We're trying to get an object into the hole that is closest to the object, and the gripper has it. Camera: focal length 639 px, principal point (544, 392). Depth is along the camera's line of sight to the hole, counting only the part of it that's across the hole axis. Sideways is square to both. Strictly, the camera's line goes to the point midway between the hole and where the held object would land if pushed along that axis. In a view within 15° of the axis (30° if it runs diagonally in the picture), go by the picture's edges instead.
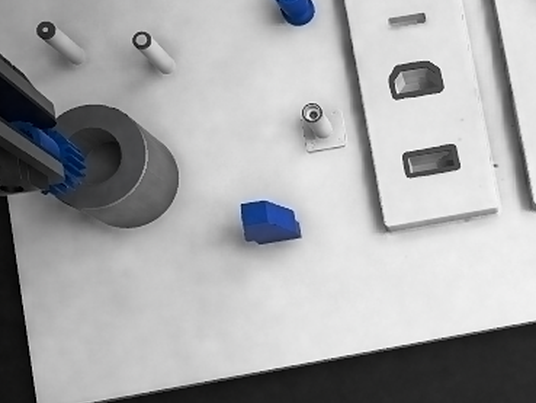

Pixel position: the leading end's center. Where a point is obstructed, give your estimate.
(54, 167)
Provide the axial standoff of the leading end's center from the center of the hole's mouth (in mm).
13.1 mm
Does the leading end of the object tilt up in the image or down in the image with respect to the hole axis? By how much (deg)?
down, 5 degrees
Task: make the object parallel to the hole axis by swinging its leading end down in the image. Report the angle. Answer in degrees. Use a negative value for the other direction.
-5
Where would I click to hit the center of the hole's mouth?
(91, 155)
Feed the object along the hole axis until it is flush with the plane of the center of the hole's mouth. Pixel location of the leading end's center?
(78, 181)
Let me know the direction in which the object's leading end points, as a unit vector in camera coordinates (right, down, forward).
[-0.13, 0.09, 0.99]
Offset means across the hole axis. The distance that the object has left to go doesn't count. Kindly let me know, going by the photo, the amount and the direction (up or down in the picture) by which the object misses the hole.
Down, 11.3 mm
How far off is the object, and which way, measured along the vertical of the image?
11.3 mm toward the bottom
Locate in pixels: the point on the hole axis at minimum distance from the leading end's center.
(68, 141)
